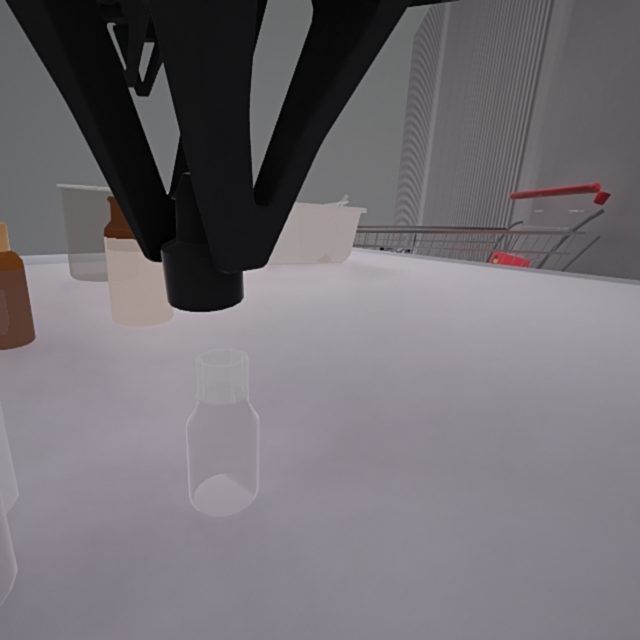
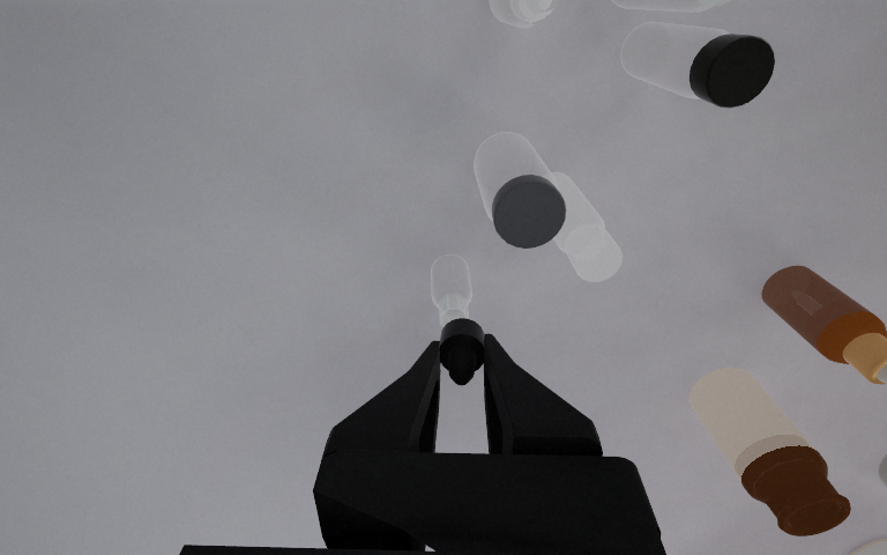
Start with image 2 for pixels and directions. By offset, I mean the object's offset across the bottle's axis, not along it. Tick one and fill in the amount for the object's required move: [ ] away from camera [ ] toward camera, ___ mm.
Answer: Away from camera, 2.3 mm

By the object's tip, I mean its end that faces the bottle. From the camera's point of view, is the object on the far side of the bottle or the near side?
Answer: The near side

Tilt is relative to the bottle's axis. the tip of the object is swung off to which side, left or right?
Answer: right

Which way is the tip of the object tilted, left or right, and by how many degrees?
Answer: Right, 3.3 degrees

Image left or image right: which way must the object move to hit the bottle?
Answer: Image left

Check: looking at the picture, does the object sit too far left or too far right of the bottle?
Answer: Too far right

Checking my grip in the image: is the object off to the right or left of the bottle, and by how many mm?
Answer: Right, 2.6 mm

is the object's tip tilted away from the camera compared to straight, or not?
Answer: yes
